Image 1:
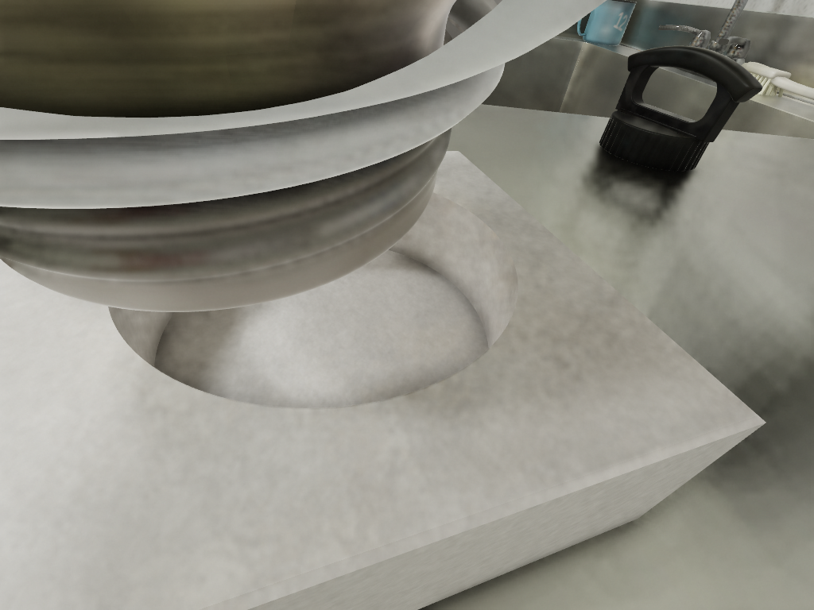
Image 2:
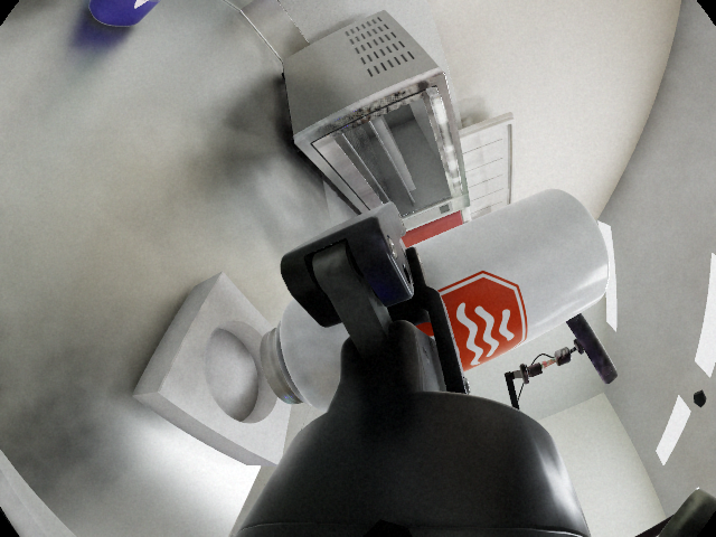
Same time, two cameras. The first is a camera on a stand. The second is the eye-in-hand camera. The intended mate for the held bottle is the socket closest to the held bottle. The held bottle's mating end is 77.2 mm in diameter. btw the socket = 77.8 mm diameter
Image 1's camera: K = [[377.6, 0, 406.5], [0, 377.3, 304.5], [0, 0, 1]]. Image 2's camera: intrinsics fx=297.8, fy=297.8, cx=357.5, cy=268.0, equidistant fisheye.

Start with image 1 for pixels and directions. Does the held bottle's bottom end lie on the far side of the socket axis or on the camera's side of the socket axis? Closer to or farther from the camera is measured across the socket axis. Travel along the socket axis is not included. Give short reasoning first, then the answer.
Image 1: leading end at (237, 155), socket at (331, 246)
Image 2: leading end at (282, 367), socket at (245, 371)
Let g be the gap along the axis, d the offset away from image 1's camera, and s the offset to the right in image 1
s ≈ -13.8 mm
In image 1 it looks 12.9 mm out along the axis: 0.84 g + 0.54 d + 0.05 s = 12.9
In image 2 it looks 27.2 mm out along the axis: 0.72 g - 0.51 d - 0.47 s = 27.2
Solving: g = 22.2 mm, d = -9.3 mm
=> camera's side
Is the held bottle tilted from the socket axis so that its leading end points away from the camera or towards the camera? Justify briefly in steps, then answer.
Leading end at (237, 155)
10 mm back along its center line: (216, 79)
If it were straight, that would be at (222, 75)
The difference has a component of 3.3 px towards the camera
At about 1.99 px/mm, that's 3.3 / 1.99 = 1.7 mm
Its back end leans asin(1.7 / 10) = 10° that way, so its leading end points away from the camera
=> away
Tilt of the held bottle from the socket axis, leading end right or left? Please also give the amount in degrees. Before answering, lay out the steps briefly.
Leading end at (237, 155)
10 mm back along its center line: (216, 79)
If it were straight, that would be at (222, 75)
The difference has a component of 5.5 px left
At about 8.81 px/mm, that's 5.5 / 8.81 = 0.6 mm
Its back end leans asin(0.6 / 10) = 3° that way, so its leading end points right
=> 3 degrees right
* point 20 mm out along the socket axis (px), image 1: (328, 149)
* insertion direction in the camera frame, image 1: [-0.10, 0.75, 0.66]
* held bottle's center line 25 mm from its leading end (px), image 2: (311, 357)
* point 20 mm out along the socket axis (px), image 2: (265, 366)
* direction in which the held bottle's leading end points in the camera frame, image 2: [-0.91, 0.39, 0.12]
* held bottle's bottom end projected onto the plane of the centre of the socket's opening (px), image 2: (260, 372)
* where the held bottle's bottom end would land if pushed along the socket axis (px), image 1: (260, 278)
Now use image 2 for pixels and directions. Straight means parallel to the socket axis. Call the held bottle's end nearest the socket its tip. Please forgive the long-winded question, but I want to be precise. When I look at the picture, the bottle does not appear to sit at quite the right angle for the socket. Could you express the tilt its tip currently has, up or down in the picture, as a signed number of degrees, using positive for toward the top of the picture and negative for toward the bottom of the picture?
-4°
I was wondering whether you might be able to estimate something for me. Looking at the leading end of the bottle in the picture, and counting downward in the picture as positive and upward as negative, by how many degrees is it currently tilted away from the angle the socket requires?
+4°
